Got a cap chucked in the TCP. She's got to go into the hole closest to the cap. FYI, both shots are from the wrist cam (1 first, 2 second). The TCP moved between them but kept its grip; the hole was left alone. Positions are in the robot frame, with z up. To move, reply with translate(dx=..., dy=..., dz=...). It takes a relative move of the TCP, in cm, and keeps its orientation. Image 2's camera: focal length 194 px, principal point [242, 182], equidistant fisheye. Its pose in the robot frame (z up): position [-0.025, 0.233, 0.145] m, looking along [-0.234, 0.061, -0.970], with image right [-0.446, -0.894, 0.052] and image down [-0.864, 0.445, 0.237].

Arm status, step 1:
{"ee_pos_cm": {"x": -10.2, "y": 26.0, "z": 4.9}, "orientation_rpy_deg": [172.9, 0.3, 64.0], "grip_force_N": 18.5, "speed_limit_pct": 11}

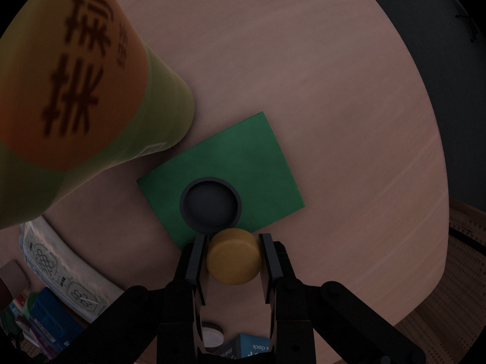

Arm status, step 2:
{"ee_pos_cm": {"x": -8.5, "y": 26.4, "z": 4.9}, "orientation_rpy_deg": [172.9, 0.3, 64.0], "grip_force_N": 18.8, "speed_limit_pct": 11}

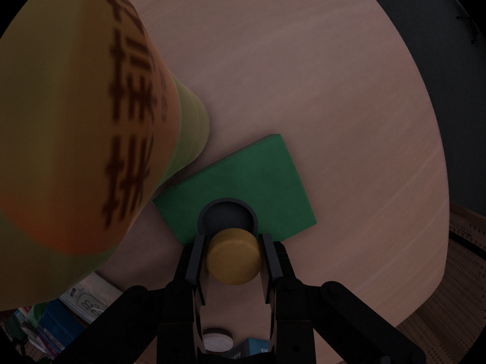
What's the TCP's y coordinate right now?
26.4 cm
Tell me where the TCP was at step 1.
{"x": -10.2, "y": 26.0, "z": 4.9}
